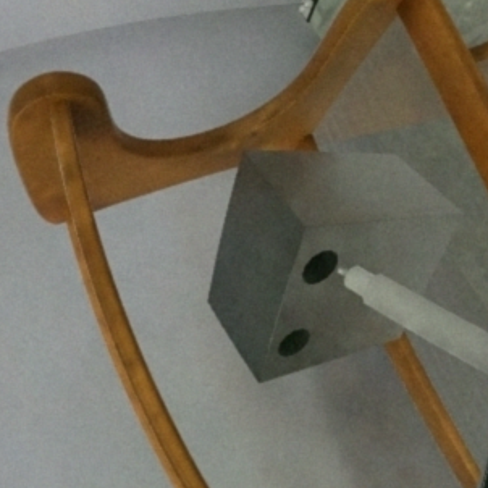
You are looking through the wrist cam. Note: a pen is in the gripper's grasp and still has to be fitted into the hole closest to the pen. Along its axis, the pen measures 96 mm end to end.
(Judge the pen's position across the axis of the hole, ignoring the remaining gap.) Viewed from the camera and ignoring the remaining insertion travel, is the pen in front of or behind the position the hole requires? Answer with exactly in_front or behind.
in_front
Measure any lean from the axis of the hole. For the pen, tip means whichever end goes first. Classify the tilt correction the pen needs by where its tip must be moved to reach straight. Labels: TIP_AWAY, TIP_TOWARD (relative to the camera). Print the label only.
TIP_TOWARD
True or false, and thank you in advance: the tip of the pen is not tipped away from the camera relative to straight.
False
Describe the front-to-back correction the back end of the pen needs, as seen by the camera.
Leaning away from the camera
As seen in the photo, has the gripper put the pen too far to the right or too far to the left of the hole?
It has put it too far to the right.
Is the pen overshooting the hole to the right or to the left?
right
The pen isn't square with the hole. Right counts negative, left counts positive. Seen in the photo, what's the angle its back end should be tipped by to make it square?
15°
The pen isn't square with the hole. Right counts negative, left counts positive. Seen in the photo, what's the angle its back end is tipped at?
-15°
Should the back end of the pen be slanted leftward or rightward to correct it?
It should be slanted leftward.
